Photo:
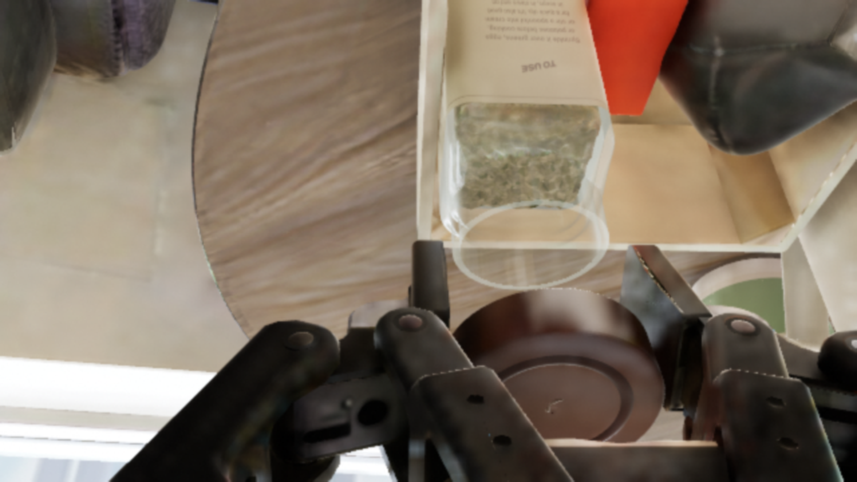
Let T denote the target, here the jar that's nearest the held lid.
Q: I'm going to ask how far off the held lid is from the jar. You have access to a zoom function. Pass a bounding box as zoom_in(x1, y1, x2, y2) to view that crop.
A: zoom_in(350, 50, 770, 470)
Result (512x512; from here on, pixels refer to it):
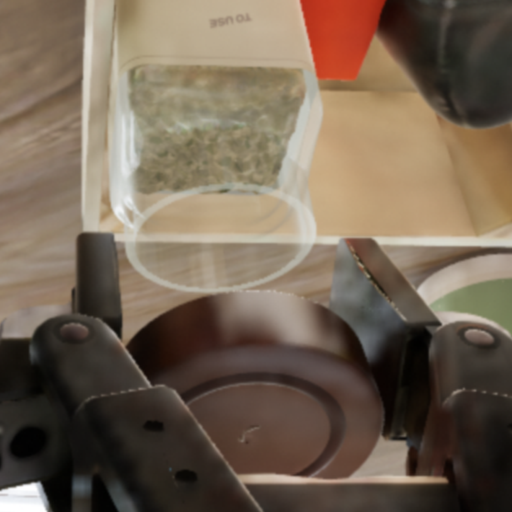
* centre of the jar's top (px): [220, 242]
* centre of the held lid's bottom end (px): [237, 382]
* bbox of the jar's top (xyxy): [126, 182, 316, 292]
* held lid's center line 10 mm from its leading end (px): [245, 427]
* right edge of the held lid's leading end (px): [365, 365]
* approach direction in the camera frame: [-0.01, -0.81, 0.58]
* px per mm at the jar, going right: 5.0
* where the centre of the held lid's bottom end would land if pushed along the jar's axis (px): [219, 228]
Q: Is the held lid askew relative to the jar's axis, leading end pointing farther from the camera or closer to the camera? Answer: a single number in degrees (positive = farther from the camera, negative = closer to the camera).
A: 16
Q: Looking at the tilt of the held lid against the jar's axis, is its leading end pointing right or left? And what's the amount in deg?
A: left, 3°
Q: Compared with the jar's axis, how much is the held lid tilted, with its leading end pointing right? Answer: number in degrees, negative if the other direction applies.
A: -3
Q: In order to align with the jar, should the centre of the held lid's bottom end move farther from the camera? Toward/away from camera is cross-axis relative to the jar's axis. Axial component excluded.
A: yes
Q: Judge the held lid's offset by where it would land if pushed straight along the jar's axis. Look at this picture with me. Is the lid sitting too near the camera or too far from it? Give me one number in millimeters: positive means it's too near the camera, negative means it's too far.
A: +5.1 mm
